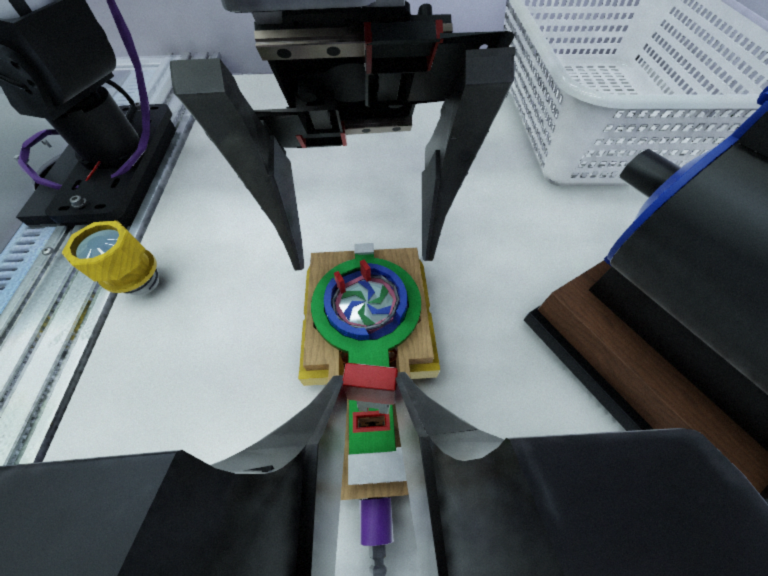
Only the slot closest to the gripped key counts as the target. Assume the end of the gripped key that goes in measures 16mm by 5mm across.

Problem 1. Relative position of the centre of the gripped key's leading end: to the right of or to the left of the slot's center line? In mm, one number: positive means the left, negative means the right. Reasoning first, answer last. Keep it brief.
Leading end at (374, 409), slot at (371, 421)
Gap along the axis ≈ 32.3 mm
Pushed straight in, it lands at (375, 420)
Its miss has a component of 4.6 px to the right
Scale that way ≈ 1.61 px/mm
Offset = 4.6 / 1.61 = 2.9 mm
Answer: -2.9

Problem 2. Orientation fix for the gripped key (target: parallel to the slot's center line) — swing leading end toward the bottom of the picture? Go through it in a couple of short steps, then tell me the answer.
Leading end at (374, 409)
50 mm back along its center line: (370, 377)
If it were straight, that would be at (371, 383)
The difference has a component of 5.4 px toward the top of the picture
At about 2.45 px/mm, that's 5.4 / 2.45 = 2.2 mm
Its top leans asin(2.2 / 50) = 3° that way, so its leading end points toward the bottom of the picture
Answer: no

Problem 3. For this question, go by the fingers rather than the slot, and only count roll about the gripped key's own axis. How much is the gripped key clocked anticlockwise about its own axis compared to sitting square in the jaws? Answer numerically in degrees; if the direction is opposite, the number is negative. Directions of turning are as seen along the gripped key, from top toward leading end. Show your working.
Across its leading end, its midline runs from (361, 408) to (387, 411)
Square in the fingers, that would run from (361, 410) to (387, 408)
So it's rolled about 10° clockwise
Answer: -10

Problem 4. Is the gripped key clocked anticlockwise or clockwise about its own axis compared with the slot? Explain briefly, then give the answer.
Across its leading end, its midline runs from (361, 408) to (387, 411)
Matched to the slot, that would run from (361, 410) to (387, 408)
So it's rolled about 10° clockwise
Answer: clockwise

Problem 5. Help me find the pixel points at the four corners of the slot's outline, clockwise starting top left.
(357, 416), (384, 414), (385, 425), (357, 427)

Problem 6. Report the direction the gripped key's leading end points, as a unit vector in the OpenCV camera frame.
[0.01, 0.57, 0.82]

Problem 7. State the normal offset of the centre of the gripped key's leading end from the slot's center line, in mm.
2.8 mm

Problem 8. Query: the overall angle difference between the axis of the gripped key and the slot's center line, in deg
3 degrees
